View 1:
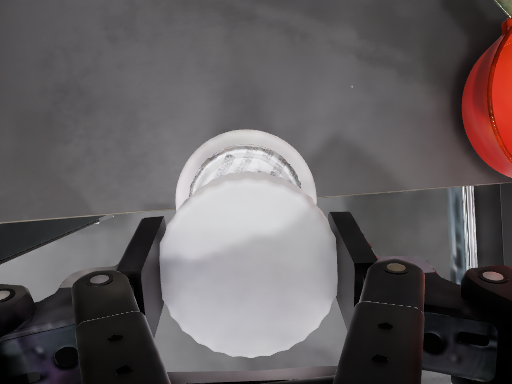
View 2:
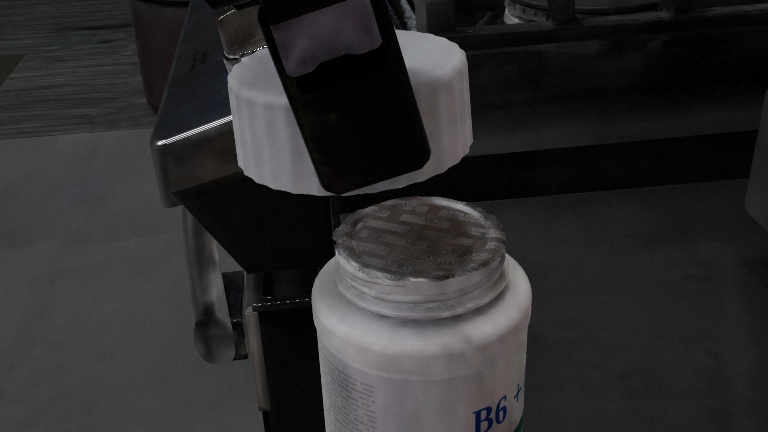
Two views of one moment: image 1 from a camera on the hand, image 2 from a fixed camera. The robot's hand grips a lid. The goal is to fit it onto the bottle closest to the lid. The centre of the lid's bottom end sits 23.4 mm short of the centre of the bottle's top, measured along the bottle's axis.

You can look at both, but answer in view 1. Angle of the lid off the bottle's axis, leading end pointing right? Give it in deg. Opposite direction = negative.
1

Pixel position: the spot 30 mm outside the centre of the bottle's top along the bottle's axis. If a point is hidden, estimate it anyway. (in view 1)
(246, 211)

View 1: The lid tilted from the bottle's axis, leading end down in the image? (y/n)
no

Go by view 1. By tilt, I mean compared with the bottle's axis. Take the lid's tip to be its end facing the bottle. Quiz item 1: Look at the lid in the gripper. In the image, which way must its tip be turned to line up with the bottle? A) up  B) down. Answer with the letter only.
B

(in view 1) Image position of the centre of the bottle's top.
(246, 204)

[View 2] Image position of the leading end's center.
(355, 145)

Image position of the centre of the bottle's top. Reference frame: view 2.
(419, 233)

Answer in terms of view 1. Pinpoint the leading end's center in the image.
(249, 254)

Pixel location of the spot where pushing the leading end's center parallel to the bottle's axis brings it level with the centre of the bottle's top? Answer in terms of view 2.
(359, 238)

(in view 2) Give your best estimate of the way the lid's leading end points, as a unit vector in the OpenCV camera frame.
[0.08, 0.89, 0.45]

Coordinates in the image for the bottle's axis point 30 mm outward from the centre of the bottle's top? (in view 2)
(417, 112)

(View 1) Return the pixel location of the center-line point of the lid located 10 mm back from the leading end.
(249, 262)

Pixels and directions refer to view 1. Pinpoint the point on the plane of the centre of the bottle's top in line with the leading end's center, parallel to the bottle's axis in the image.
(249, 243)

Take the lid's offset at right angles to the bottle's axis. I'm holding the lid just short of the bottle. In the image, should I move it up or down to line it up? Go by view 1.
up

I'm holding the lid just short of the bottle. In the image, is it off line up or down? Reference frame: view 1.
down

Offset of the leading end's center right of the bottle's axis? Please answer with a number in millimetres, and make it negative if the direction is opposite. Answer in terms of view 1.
0.9

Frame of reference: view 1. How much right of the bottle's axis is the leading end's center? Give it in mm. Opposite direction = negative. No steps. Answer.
0.9
